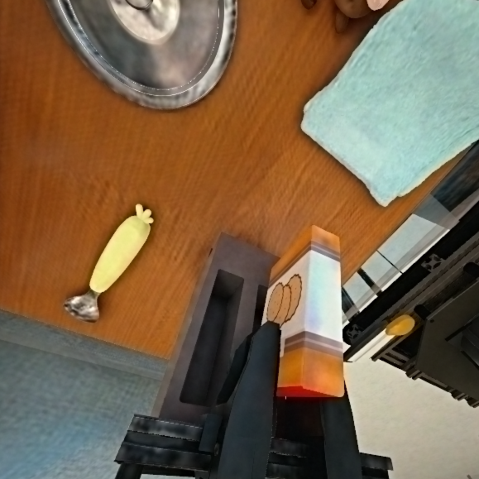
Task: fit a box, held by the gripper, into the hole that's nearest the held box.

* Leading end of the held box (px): (275, 323)
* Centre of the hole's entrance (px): (265, 339)
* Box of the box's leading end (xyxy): [248, 267, 293, 397]
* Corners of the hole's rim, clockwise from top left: (258, 283), (281, 292), (276, 418), (241, 412)
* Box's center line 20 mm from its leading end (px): (292, 312)
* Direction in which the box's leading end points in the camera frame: [-0.41, 0.46, 0.78]
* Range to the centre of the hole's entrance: 13.1 cm
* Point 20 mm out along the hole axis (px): (284, 326)
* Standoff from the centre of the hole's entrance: 7 mm
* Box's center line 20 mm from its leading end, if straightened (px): (294, 308)
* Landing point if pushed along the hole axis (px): (269, 327)
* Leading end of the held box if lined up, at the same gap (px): (271, 335)
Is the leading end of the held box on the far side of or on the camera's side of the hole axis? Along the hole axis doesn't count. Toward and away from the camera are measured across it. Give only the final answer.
Far side
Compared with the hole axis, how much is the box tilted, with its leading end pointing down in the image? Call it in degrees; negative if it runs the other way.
-4
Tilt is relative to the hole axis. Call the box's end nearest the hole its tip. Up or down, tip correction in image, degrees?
Down 4°
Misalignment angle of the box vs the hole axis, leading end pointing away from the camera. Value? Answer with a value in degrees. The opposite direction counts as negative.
9
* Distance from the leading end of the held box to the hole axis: 8 mm
